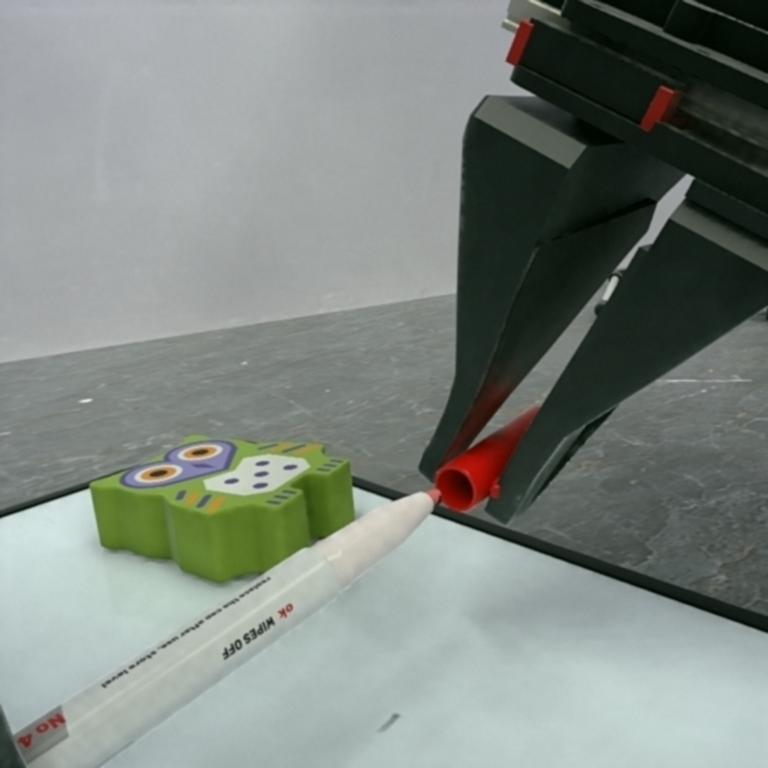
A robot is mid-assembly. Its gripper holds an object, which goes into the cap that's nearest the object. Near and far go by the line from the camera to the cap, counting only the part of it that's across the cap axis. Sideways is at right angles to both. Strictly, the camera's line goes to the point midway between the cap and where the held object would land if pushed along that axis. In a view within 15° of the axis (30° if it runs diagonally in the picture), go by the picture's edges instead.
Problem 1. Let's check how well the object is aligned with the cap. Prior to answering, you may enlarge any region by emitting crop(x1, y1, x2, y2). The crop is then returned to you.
crop(290, 400, 520, 630)
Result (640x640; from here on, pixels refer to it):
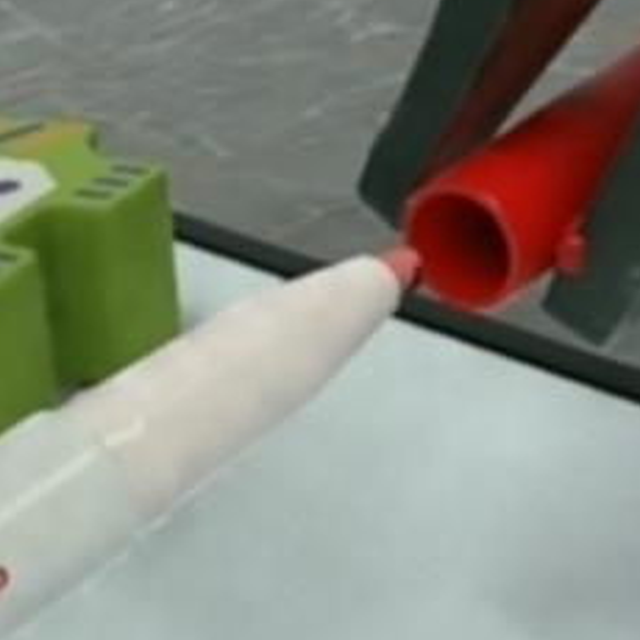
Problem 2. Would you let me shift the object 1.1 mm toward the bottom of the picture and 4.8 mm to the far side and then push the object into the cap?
Not yet. Tilt the object's rear end 7° to the near side, pivoting on its leading end. Then make that move, and slide it straight in.
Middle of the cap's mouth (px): (460, 247)
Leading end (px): (416, 258)
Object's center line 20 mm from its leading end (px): (223, 389)
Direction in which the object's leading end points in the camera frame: [0.67, -0.33, 0.67]
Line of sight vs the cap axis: 40°
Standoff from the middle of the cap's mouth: 10.2 mm
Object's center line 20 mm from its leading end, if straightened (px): (246, 376)
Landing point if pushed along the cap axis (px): (491, 206)
